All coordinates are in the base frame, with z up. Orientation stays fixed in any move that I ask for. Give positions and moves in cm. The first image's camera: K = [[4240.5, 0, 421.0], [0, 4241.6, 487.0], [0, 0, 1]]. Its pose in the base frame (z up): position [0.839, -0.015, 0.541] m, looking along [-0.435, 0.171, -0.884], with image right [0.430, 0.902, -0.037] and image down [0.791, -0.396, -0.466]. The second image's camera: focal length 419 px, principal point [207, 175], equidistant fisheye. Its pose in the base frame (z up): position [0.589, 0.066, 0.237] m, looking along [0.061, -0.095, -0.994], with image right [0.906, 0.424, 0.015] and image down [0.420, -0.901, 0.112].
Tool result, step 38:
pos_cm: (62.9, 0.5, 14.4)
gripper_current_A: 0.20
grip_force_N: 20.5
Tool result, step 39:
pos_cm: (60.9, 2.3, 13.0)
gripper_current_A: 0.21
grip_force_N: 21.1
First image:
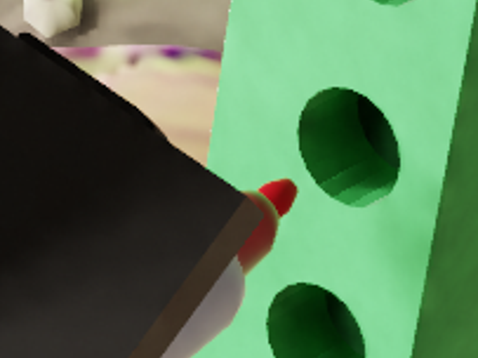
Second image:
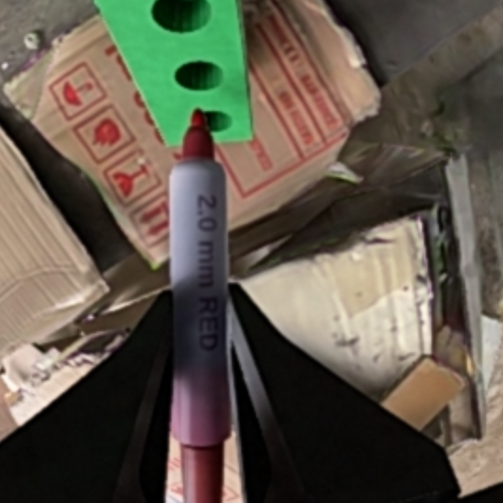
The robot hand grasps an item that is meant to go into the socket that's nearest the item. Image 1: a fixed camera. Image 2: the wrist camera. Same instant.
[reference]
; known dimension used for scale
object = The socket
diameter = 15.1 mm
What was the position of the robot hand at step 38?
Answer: (62.9, 0.5, 14.4)
